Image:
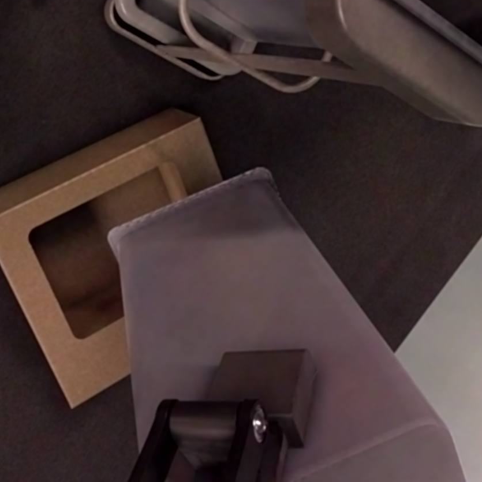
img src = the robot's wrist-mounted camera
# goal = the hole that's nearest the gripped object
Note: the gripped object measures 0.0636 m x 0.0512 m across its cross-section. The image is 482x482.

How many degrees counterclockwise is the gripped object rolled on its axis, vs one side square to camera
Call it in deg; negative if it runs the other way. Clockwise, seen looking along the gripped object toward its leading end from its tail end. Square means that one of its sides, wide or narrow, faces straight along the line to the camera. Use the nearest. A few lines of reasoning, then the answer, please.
Across its leading end, its midline runs from (131, 288) to (288, 221)
Square to the camera, that would run from (130, 286) to (289, 223)
So it's rolled about 1° counterclockwise
=> 1

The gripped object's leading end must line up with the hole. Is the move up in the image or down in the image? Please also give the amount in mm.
down, 6.1 mm

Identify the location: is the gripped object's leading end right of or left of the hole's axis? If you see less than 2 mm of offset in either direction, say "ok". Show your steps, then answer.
Leading end at (210, 254), hole at (125, 249)
Gap along the axis ≈ 31.3 mm
Pushed straight in, it lands at (178, 228)
Its miss has a component of 53.2 px right
Scale that way ≈ 2.3 px/mm
Offset = 53.2 / 2.3 = 23.1 mm
=> right

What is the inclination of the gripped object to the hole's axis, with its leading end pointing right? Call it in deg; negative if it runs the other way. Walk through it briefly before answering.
Leading end at (210, 254)
50 mm back along its center line: (241, 335)
If it were straight, that would be at (282, 314)
The difference has a component of 37.7 px left
At about 3.03 px/mm, that's 37.7 / 3.03 = 12.4 mm
Its tail end leans asin(12.4 / 50) = 14° that way, so its leading end points right
=> 14

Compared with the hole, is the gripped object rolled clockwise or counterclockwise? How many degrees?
counterclockwise, 2 degrees

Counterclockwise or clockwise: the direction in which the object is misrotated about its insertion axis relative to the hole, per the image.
counterclockwise

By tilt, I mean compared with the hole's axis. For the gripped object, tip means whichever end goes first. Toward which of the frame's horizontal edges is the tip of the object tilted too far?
Toward the top edge

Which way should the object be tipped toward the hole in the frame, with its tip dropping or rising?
dropping

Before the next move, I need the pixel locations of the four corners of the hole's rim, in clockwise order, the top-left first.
(24, 232), (173, 158), (213, 265), (77, 343)
